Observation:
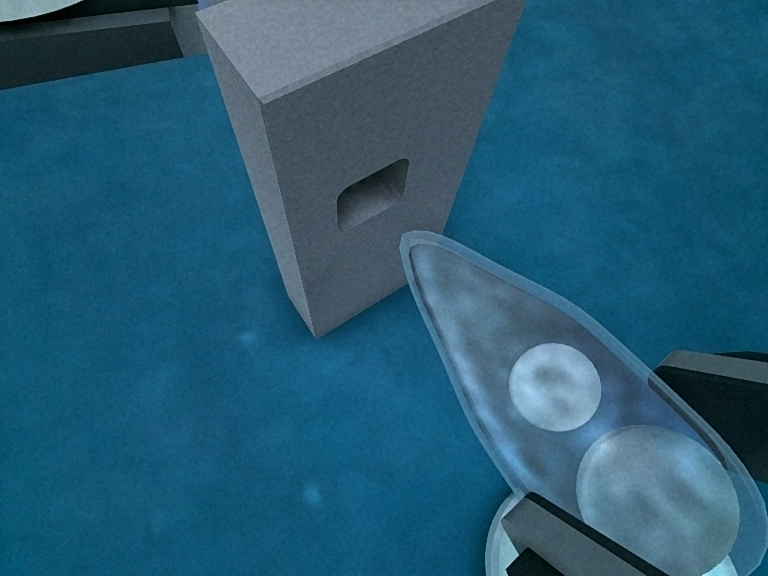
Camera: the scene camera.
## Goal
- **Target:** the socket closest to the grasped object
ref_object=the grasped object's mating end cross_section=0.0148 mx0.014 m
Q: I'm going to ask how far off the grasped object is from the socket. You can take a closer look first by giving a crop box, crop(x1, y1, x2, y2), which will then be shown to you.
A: crop(250, 20, 660, 430)
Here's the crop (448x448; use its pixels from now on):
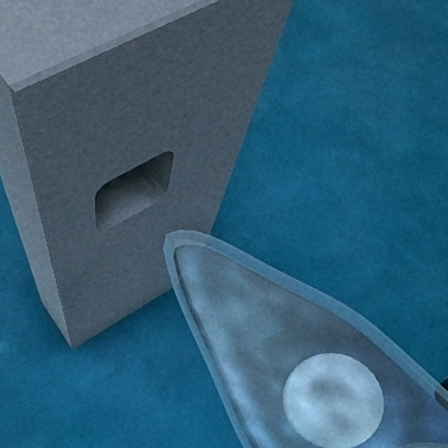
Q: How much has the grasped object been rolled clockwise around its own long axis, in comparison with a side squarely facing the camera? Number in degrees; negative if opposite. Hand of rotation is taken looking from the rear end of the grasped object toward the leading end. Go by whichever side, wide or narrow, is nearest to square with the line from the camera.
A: 4
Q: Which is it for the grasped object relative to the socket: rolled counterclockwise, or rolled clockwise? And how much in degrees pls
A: counterclockwise, 19 degrees
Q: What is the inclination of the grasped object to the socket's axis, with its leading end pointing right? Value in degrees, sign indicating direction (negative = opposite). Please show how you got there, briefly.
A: Leading end at (171, 240)
30 mm back along its center line: (271, 351)
If it were straight, that would be at (262, 357)
The difference has a component of 10.7 px right
At about 5.29 px/mm, that's 10.7 / 5.29 = 2.0 mm
Its rear end leans asin(2.0 / 30) = 4° that way, so its leading end points left
Answer: -4
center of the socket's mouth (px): (133, 193)
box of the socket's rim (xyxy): [94, 145, 175, 235]
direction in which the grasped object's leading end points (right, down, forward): [-0.61, -0.73, 0.29]
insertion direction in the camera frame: [-0.56, -0.78, 0.28]
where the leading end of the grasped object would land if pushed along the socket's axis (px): (134, 191)
